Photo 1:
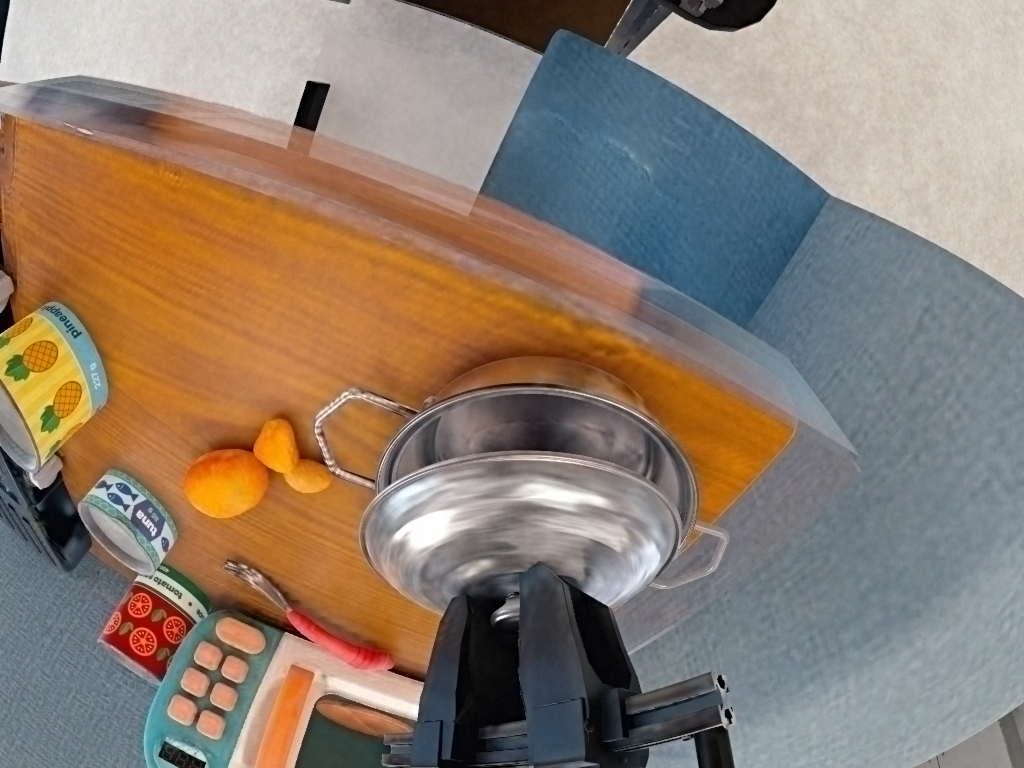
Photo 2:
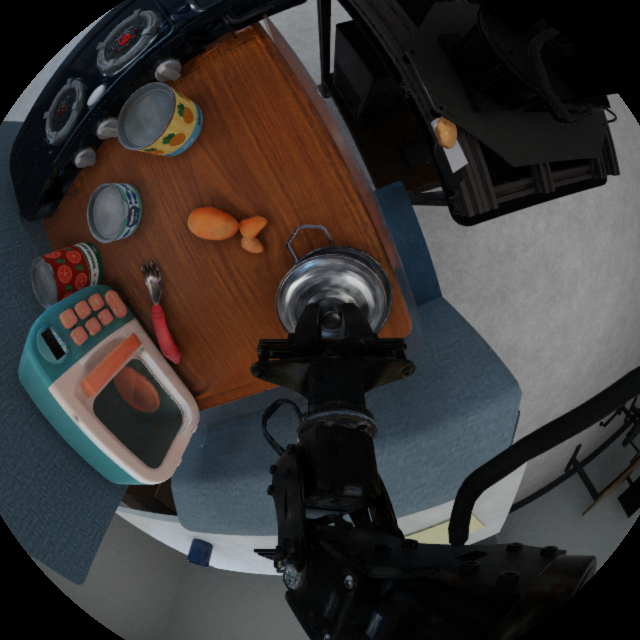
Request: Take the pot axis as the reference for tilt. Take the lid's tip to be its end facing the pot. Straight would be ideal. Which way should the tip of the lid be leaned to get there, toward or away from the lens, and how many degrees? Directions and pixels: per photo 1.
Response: Away from the lens, 6°
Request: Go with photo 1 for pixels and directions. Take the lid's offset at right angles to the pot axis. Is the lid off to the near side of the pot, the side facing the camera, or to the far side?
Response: far
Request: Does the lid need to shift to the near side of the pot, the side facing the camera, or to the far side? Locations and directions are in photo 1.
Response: near
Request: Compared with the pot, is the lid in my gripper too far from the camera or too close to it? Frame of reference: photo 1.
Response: It's too far from the camera.
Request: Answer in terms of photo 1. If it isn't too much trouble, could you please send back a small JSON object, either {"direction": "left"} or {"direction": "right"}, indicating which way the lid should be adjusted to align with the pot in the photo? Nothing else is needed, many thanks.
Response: {"direction": "right"}
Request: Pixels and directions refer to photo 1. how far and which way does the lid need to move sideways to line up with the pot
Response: 2.9 mm right
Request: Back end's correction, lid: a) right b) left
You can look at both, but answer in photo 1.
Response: b
